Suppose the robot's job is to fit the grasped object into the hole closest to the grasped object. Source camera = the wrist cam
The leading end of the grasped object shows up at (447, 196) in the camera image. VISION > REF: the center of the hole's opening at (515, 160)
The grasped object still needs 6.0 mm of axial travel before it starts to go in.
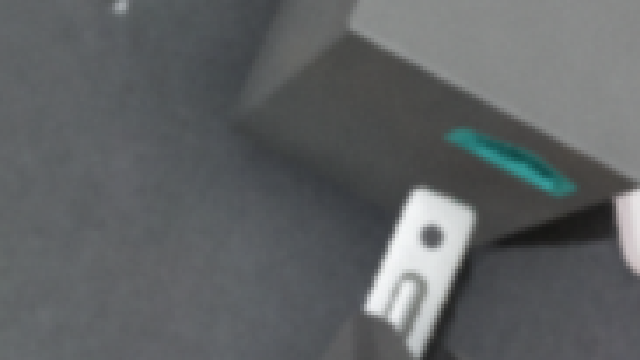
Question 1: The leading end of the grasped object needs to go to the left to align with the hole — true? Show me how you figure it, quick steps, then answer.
Leading end at (447, 196), hole at (515, 160)
Gap along the axis ≈ 6.0 mm
Pushed straight in, it lands at (468, 142)
Its miss has a component of 50.9 px to the left
Scale that way ≈ 10.51 px/mm
Offset = 50.9 / 10.51 = 4.8 mm
So: No
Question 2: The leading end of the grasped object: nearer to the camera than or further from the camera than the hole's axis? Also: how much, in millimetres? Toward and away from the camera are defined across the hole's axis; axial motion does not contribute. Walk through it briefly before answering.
Leading end at (447, 196), hole at (515, 160)
Gap along the axis ≈ 6.0 mm
Pushed straight in, it lands at (468, 142)
Its miss has a component of 1.0 px nearer to the camera
Scale that way ≈ 3.74 px/mm
Offset = 1.0 / 3.74 = 0.3 mm
So: Nearer, 0.3 mm
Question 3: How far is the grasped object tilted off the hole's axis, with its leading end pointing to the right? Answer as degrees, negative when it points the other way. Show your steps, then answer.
Leading end at (447, 196)
10 mm back along its center line: (407, 294)
If it were straight, that would be at (409, 291)
The difference has a component of 1.3 px to the left
At about 10.8 px/mm, that's 1.3 / 10.8 = 0.1 mm
Its back end leans asin(0.1 / 10) = 1° that way, so its leading end points to the right
So: 1
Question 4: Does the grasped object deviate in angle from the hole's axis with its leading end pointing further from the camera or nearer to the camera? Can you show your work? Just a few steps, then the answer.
If it were straight, the grasped object would be seen about 71° from end-on
It's seen about 79° from end-on
Its back end leans 79 - 71 = 8° further from the camera, so its leading end points nearer to the camera
So: Nearer
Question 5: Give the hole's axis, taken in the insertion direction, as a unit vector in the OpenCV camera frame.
[0.38, -0.87, 0.31]
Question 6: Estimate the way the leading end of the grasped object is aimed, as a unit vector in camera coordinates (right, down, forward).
[0.38, -0.91, 0.18]
